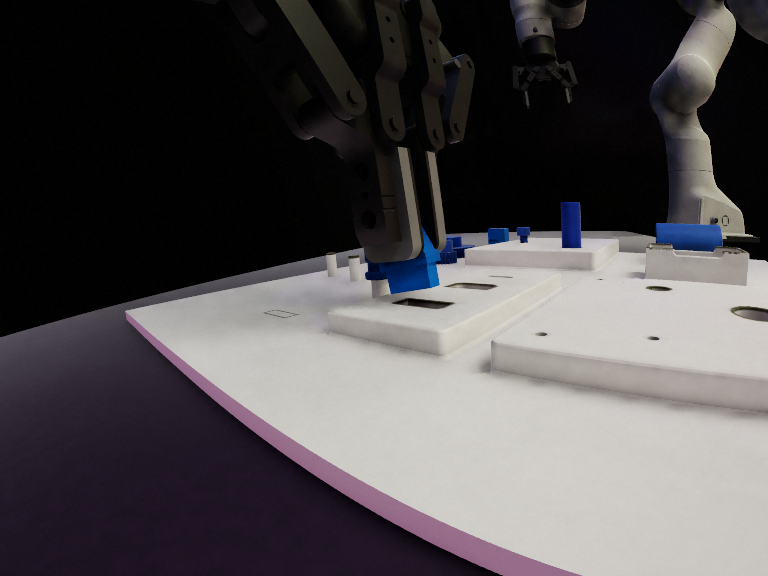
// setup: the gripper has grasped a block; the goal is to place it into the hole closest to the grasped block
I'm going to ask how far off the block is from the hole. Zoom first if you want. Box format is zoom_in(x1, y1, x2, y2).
zoom_in(320, 220, 460, 360)
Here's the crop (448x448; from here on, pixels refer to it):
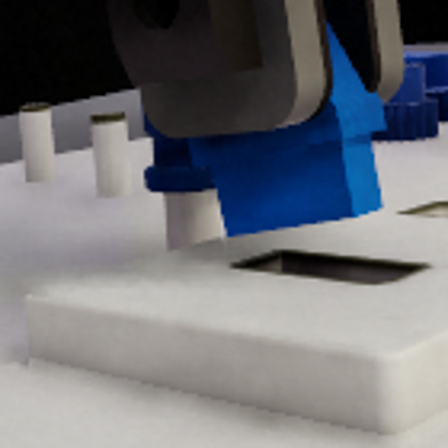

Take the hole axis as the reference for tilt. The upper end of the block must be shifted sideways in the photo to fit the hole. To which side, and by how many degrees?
Right, 8°

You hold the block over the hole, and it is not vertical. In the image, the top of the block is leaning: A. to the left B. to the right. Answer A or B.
A

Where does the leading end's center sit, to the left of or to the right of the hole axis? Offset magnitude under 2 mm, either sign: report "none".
Left

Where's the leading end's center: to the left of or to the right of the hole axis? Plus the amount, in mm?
Left, 2.4 mm

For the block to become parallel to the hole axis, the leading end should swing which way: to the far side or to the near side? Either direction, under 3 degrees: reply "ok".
Far side

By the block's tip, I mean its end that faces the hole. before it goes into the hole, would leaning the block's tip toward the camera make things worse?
yes

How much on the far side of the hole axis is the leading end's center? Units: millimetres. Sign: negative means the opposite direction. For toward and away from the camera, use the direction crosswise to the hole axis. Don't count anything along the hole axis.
1.3

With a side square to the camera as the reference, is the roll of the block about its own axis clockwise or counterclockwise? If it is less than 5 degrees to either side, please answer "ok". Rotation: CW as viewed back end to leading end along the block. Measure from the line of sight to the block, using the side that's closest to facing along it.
Clockwise

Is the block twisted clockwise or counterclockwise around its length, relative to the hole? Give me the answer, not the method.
Counterclockwise

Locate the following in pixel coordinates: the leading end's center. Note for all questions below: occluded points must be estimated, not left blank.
(303, 223)

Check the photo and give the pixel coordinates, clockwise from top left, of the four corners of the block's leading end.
(225, 237), (256, 228), (384, 208), (356, 218)

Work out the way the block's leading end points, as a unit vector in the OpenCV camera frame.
[0.20, 0.98, 0.05]

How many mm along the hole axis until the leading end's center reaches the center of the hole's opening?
4.8 mm

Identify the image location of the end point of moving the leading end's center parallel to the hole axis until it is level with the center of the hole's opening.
(306, 264)
